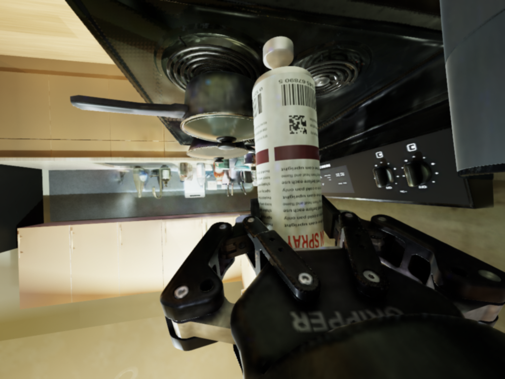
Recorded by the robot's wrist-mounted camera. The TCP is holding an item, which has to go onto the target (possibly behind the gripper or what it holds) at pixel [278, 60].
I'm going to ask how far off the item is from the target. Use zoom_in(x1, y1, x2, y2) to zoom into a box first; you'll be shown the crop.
zoom_in(140, 0, 350, 210)
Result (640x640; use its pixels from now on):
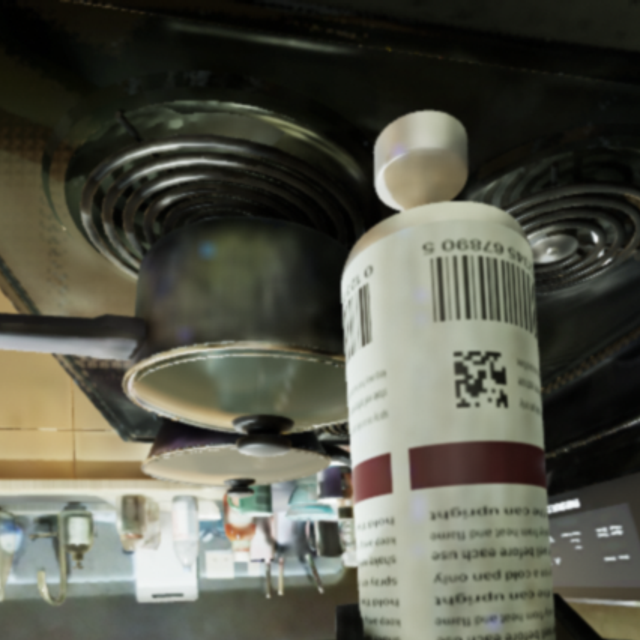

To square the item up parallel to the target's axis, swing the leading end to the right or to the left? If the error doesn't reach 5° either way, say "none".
none

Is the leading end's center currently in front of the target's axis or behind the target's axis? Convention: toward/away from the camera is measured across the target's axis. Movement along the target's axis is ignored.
Behind

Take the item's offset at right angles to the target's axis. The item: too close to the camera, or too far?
Too far

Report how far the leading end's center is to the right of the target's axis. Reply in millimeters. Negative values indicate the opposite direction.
+2.6

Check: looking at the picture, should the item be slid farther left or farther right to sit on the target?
Farther left
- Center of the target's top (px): (421, 183)
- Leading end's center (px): (433, 260)
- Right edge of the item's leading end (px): (525, 245)
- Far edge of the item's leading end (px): (434, 303)
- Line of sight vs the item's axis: 60°
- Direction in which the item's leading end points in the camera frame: [-0.06, -1.00, 0.01]
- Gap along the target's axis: 20.9 mm
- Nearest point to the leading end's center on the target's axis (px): (423, 257)
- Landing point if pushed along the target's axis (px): (430, 186)
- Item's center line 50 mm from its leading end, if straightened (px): (439, 435)
